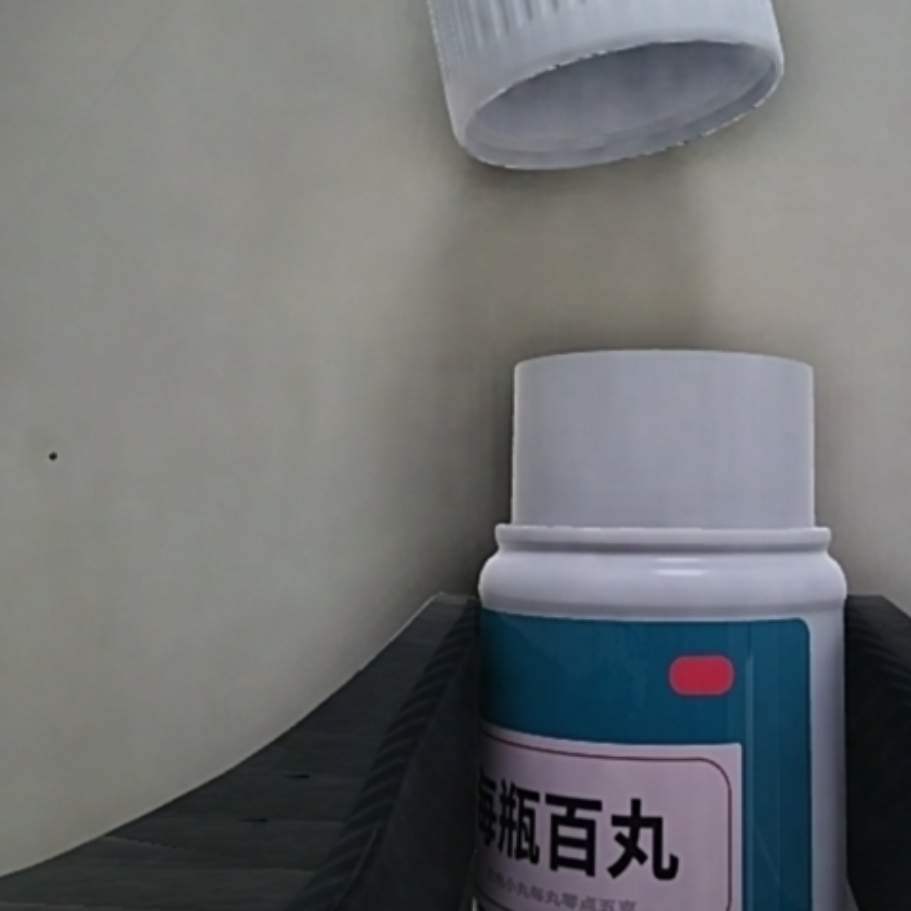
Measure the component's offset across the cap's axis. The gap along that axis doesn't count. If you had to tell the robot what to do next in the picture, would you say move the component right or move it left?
I'd say move it right.
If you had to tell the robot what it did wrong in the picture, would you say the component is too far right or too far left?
I'd say it's too far left.
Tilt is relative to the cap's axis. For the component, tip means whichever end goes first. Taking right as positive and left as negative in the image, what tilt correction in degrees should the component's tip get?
-13°
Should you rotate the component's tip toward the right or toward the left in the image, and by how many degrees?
Toward the left, 13°
